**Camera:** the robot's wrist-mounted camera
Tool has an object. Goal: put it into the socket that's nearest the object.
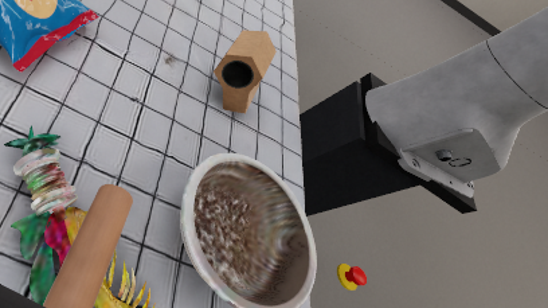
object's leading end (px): (115, 195)
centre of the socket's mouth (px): (237, 74)
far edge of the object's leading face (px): (111, 203)
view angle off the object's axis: 58.5 deg
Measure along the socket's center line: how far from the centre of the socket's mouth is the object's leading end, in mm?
Hard to tell from this far: roughly 206 to 245 mm. A closer look would settle it.
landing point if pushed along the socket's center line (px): (217, 55)
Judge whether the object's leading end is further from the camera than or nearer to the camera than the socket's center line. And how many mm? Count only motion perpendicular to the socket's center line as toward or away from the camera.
nearer, 8.9 mm
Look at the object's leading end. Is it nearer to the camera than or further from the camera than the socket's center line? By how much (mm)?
nearer, 8.9 mm
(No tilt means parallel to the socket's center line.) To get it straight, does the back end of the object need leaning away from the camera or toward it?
Away from the camera
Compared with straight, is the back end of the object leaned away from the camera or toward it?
Toward the camera
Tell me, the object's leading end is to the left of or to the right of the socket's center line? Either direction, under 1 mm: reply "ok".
left
